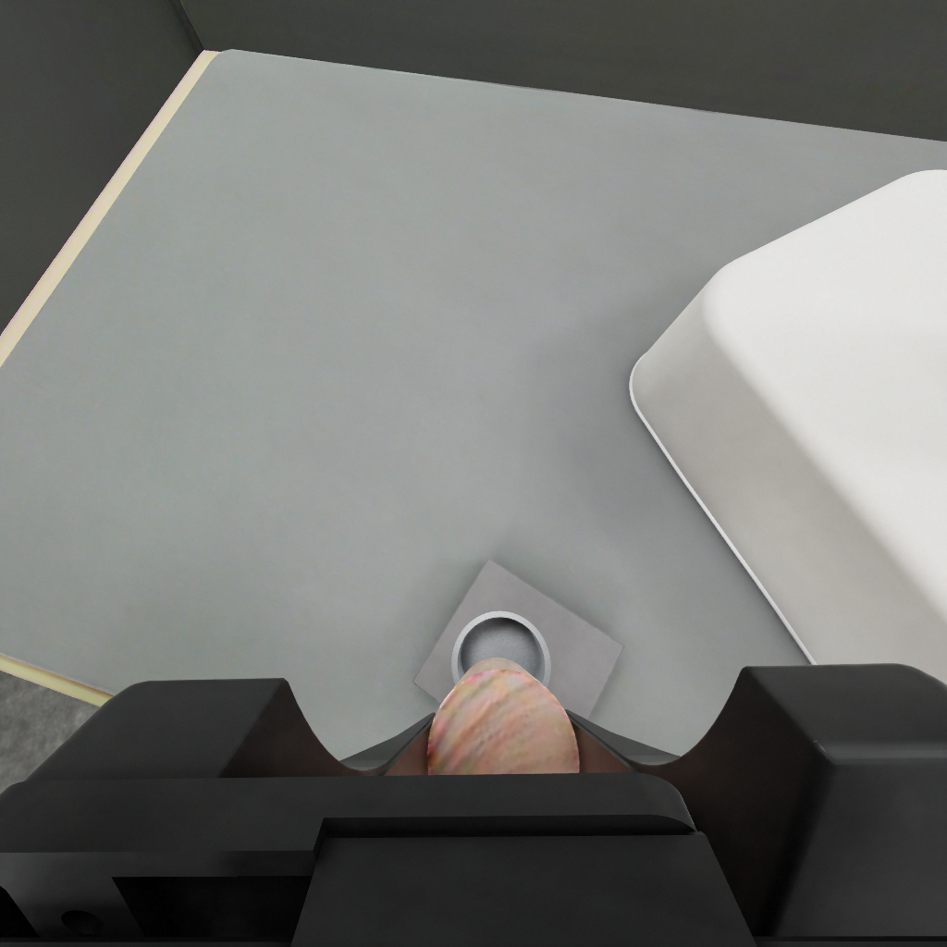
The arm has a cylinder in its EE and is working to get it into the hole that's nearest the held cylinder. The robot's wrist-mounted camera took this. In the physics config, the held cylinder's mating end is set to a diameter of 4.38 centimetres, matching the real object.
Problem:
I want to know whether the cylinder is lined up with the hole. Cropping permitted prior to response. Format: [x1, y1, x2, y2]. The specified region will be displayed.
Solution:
[330, 570, 650, 890]
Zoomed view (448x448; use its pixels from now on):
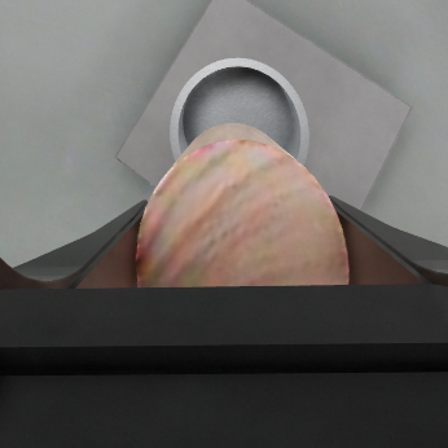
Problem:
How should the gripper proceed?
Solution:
Swing the cylinder's tail end 6° toward the bottom of the picture, pivoting on its leading end. Shift the cylinder 2.2 mm right and 18.7 mm toward the top of the picture. Then slide it straight in.
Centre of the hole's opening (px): (239, 131)
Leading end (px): (234, 189)
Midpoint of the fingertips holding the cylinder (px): (234, 213)
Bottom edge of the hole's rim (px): (240, 201)
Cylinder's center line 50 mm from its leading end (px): (237, 217)
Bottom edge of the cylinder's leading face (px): (235, 262)
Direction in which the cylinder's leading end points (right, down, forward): [0.04, 0.40, 0.92]
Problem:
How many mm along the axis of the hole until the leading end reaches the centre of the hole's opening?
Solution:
Unclear from nearly end-on: roughly 0 to 16 mm. A side view would help.
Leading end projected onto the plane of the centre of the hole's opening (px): (234, 187)
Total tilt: 6°
